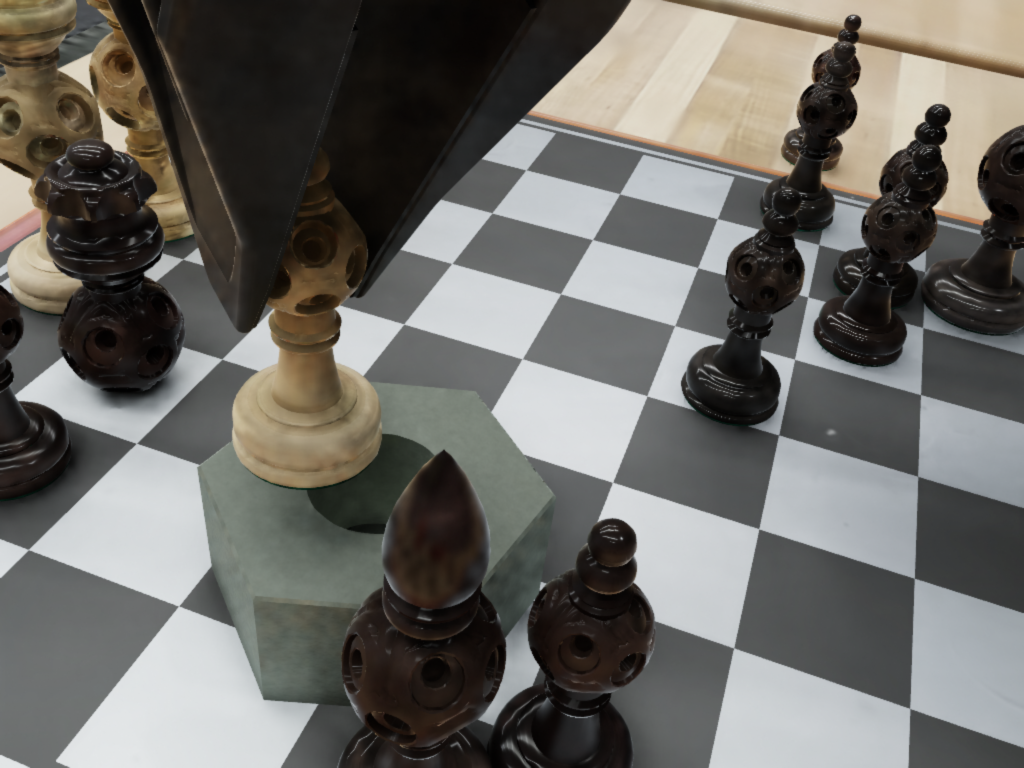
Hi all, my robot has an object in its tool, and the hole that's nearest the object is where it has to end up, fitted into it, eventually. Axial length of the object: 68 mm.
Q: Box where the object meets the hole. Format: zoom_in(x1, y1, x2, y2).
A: zoom_in(10, 20, 620, 630)
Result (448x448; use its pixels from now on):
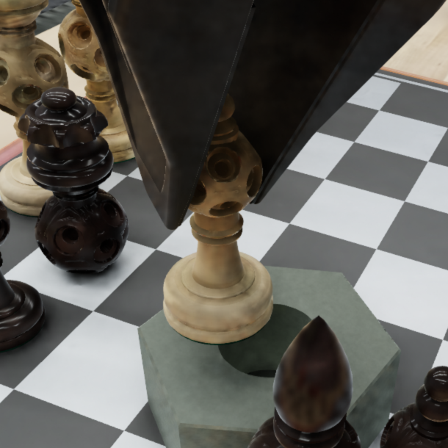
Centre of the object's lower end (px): [219, 308]
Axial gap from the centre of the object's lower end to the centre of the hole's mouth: 15.9 mm
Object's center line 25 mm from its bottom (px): [217, 232]
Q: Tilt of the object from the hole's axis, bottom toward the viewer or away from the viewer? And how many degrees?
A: 0 degrees
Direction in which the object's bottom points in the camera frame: [-0.10, 0.77, 0.62]
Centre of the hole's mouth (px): [270, 338]
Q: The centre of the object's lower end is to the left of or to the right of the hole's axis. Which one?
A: Left
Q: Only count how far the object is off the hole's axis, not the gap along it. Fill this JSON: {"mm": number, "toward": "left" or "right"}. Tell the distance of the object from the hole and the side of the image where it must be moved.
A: {"mm": 13.7, "toward": "right"}
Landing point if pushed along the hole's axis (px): [221, 350]
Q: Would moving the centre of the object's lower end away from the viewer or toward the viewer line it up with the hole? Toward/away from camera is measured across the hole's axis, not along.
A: Away
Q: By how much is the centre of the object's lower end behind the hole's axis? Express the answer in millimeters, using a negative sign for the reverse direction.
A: -4.1
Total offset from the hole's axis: 14.3 mm
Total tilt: 1 degree
